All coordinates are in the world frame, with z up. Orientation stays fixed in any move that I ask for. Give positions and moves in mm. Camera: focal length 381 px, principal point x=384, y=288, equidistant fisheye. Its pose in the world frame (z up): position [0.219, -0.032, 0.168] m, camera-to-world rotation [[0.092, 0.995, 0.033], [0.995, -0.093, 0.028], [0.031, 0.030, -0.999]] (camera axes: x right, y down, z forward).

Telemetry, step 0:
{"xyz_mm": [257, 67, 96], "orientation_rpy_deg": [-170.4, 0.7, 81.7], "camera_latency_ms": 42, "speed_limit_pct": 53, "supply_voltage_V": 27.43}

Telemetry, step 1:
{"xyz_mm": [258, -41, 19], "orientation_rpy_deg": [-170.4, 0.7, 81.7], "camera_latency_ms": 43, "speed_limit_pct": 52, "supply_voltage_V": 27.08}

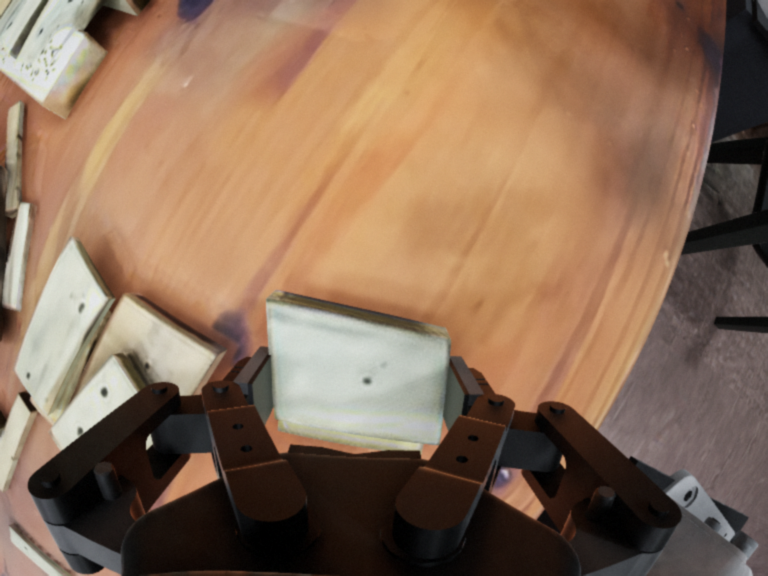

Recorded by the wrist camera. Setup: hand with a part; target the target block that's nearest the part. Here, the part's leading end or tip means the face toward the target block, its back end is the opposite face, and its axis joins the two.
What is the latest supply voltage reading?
27.08 V

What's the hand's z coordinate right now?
19

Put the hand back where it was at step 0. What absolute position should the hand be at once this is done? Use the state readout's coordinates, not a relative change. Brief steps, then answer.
Now at [258, -41, 19]
Move by [-1, 108, 77]
x: 258 - 1 = 257
y: -41 + 108 = 67
z: 19 + 77 = 96
Answer: [257, 67, 96]
